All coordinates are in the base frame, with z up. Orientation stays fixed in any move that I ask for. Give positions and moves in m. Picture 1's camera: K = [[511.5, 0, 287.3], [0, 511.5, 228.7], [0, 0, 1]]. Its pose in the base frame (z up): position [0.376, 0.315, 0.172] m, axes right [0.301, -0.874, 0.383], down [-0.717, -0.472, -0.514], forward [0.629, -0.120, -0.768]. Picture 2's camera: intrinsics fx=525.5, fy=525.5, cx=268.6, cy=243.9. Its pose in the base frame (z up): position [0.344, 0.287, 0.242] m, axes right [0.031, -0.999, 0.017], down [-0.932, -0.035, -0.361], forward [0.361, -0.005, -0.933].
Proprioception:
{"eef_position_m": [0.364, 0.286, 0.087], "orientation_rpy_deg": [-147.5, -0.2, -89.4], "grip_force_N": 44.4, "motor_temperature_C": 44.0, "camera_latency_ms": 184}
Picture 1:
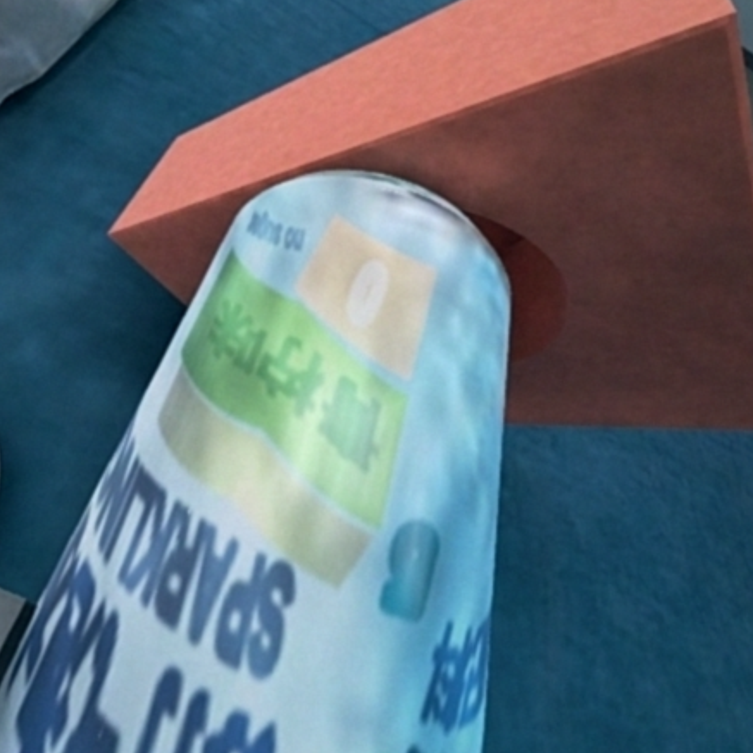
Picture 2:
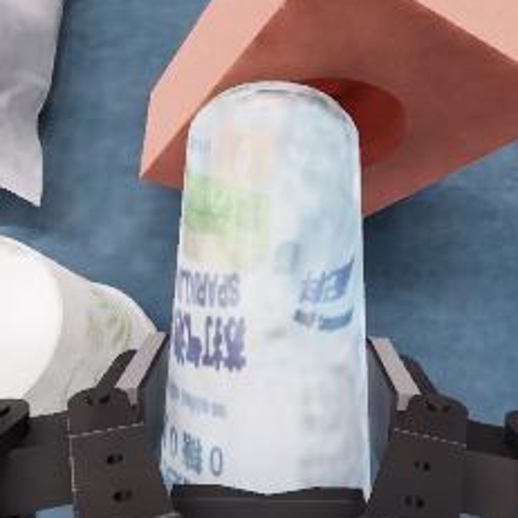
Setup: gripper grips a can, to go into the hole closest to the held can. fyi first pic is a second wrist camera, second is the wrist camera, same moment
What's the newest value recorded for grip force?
44.4 N
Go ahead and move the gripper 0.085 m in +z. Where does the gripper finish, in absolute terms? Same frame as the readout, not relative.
[0.364, 0.286, 0.172]
